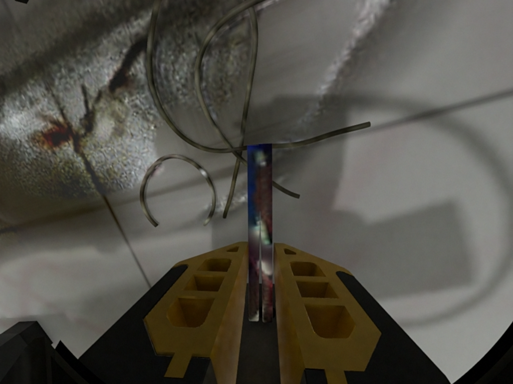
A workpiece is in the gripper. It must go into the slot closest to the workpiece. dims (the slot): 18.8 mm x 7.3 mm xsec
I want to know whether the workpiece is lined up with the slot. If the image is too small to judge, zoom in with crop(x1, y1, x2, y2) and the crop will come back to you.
crop(190, 254, 320, 384)
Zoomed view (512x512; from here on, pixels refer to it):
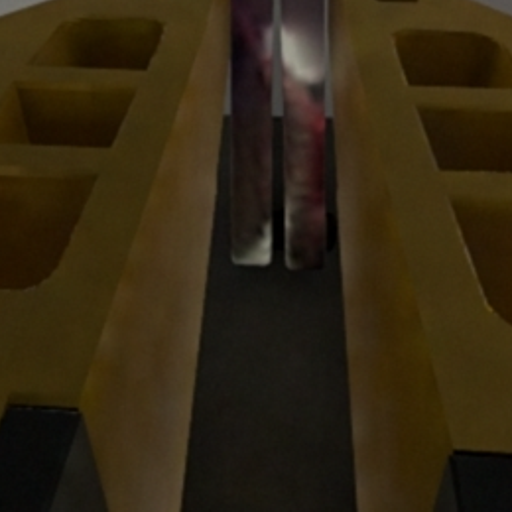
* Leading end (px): [278, 259]
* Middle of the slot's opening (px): [281, 229]
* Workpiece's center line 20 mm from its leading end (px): [277, 159]
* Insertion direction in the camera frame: [0.16, 0.95, 0.26]
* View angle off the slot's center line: 41°
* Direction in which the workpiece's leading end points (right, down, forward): [0.01, 0.95, 0.30]
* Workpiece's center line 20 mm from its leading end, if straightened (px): [258, 157]
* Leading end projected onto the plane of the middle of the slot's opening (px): [281, 276]
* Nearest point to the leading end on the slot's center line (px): [278, 213]

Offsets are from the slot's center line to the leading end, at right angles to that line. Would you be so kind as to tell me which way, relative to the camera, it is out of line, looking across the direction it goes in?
Toward the camera

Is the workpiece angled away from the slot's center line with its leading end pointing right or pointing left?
Left

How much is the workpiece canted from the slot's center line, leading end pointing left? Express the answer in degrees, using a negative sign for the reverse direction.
8

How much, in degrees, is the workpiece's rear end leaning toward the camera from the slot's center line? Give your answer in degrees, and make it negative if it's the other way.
3

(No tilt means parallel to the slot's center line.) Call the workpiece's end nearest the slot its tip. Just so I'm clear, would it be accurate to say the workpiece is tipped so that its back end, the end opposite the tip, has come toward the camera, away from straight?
Yes

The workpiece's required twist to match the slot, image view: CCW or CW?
CW

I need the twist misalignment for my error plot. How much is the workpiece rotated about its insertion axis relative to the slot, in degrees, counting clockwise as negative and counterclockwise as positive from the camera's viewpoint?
9°
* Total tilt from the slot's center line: 8°
